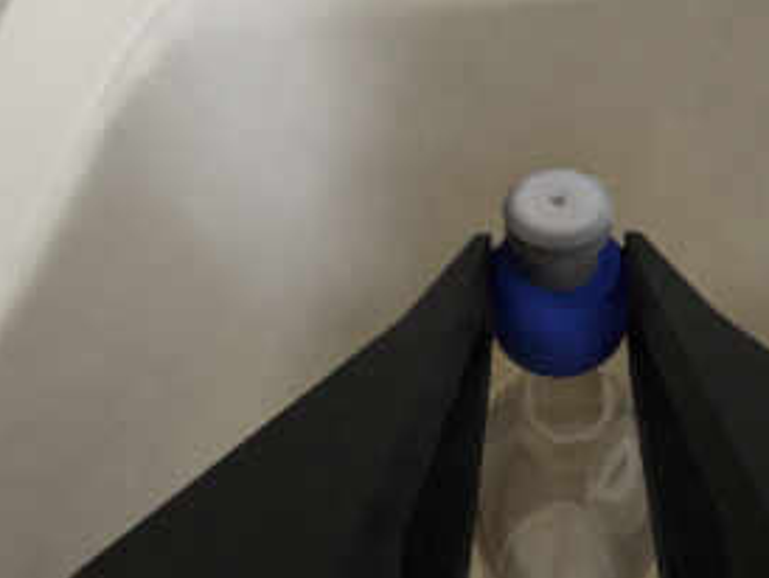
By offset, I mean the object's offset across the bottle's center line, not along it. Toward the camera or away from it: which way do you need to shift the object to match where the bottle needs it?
Toward

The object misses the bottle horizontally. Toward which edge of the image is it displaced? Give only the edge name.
left

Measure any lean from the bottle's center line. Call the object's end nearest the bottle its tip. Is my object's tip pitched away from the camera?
No.

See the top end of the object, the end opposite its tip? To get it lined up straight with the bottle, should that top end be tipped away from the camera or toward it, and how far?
Toward the camera, 6 degrees.

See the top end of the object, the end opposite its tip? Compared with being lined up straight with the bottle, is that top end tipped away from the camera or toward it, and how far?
Away from the camera, 6 degrees.
